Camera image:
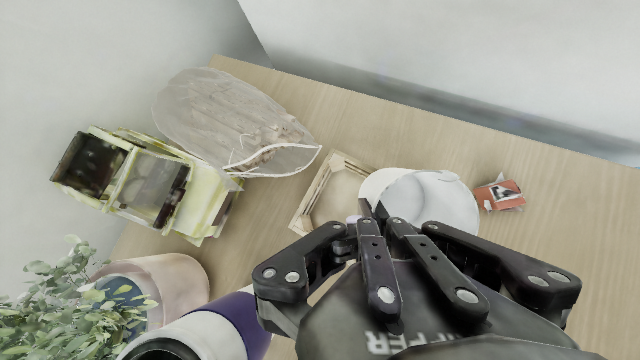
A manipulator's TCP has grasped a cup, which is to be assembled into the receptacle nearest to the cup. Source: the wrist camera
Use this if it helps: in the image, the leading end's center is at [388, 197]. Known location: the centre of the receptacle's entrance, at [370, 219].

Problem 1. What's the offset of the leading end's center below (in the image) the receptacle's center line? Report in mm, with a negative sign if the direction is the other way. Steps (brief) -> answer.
Leading end at [388, 197], receptacle at [370, 219]
Gap along the axis ≈ 10.9 mm
Pushed straight in, it lands at [386, 198]
Its miss has a component of 20.5 px toward the top of the picture
Scale that way ≈ 0.9 px/mm
Offset = 20.5 / 0.9 = 22.8 mm
=> -22.8
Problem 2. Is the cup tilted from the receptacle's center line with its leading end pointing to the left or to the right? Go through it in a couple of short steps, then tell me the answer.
Leading end at [388, 197]
50 mm back along its center line: [406, 210]
If it were straight, that would be at [398, 191]
The difference has a component of 6.7 px to the right
At about 1.25 px/mm, that's 6.7 / 1.25 = 5.4 mm
Its rear end leans asin(5.4 / 50) = 6° that way, so its leading end points to the left
=> Left
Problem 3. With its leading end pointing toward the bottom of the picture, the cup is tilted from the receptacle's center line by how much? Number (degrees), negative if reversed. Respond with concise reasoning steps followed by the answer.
Leading end at [388, 197]
50 mm back along its center line: [406, 210]
If it were straight, that would be at [398, 191]
The difference has a component of 18.4 px toward the bottom of the picture
At about 1.2 px/mm, that's 18.4 / 1.2 = 15.3 mm
Its rear end leans asin(15.3 / 50) = 18° that way, so its leading end points toward the top of the picture
=> -18
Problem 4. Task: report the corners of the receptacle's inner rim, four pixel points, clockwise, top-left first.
[333, 152], [456, 212], [414, 299], [292, 225]
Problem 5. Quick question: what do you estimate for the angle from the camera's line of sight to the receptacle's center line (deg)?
5°
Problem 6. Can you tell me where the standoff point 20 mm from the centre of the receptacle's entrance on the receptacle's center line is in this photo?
[372, 219]
